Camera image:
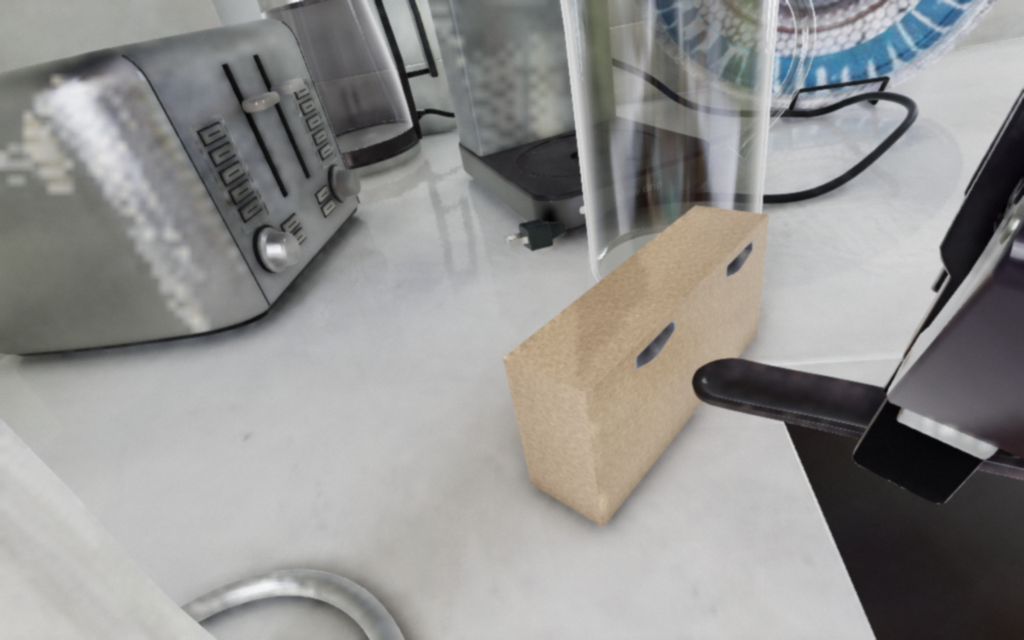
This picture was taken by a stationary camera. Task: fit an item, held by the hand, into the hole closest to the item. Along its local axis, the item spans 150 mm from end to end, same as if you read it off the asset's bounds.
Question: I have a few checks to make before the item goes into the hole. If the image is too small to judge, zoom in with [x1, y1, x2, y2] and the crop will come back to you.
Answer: [450, 210, 880, 640]
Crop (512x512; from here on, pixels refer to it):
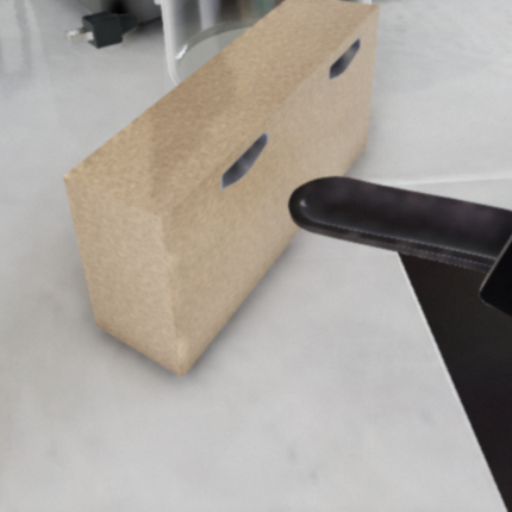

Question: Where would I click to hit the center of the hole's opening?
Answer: (245, 162)

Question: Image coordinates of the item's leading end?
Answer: (293, 195)

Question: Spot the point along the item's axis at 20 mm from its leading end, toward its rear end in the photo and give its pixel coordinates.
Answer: (362, 212)

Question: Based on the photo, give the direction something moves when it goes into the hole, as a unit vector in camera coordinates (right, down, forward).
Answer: [-0.73, -0.26, 0.63]

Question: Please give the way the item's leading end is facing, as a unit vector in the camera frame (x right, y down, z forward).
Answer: [-0.71, -0.16, 0.68]

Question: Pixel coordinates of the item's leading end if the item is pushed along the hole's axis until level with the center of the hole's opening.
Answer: (229, 173)

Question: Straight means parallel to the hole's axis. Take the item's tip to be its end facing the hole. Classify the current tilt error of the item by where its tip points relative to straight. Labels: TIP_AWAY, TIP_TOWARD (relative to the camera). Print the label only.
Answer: TIP_AWAY

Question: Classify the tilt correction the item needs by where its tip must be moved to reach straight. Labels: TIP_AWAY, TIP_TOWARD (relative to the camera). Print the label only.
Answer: TIP_TOWARD

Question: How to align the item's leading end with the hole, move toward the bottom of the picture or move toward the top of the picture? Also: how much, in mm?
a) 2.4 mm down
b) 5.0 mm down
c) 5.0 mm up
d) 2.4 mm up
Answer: c

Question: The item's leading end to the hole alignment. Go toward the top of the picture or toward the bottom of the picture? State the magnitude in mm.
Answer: 5.0 mm up

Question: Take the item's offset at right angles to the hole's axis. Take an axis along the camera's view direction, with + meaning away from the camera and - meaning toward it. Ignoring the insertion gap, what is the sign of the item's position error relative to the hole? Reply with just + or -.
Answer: -

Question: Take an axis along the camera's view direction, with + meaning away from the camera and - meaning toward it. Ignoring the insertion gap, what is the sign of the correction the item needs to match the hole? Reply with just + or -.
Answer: +

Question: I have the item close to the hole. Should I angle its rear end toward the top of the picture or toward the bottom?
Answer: Bottom
